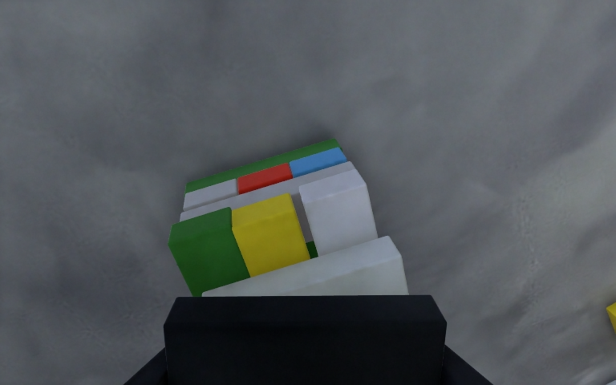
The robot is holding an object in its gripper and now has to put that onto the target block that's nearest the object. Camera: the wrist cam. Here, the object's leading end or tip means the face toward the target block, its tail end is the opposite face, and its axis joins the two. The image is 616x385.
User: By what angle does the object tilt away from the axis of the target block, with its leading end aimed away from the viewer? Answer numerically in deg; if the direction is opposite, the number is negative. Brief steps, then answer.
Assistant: If it were straight, the object would be seen about 43° from end-on
It's seen about 34° from end-on
Its tail end leans 43 - 34 = 9° toward the viewer, so its leading end points away from the viewer
=> +9
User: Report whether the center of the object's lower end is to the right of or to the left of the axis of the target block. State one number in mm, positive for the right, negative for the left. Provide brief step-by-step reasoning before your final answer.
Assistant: Leading end at (304, 329), target block at (272, 244)
Gap along the axis ≈ 27.6 mm
Pushed straight on, it lands at (287, 256)
Its miss has a component of 13.0 px to the right
Scale that way ≈ 3.93 px/mm
Offset = 13.0 / 3.93 = 3.3 mm
=> +3.3
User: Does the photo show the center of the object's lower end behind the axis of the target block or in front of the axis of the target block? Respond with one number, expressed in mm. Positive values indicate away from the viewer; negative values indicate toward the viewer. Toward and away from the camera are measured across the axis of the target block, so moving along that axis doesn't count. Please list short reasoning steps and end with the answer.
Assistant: Leading end at (304, 329), target block at (272, 244)
Gap along the axis ≈ 27.6 mm
Pushed straight on, it lands at (287, 256)
Its miss has a component of 15.0 px away from the viewer
Scale that way ≈ 3.31 px/mm
Offset = 15.0 / 3.31 = 4.5 mm
=> +4.5
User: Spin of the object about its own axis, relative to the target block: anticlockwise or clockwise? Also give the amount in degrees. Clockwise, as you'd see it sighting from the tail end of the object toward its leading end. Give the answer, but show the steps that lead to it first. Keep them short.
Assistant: Across its leading end, its midline runs from (178, 331) to (428, 328)
Matched to the target block, that would run from (186, 360) to (426, 298)
So it's rolled about 16° clockwise
=> 16° clockwise
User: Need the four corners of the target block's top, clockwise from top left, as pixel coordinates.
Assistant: (229, 228), (295, 207), (311, 259), (249, 278)
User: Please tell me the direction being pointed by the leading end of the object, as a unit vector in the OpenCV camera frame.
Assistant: [-0.03, -0.30, 0.95]
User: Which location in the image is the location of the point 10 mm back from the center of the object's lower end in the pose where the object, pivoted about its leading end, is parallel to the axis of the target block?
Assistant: (313, 367)
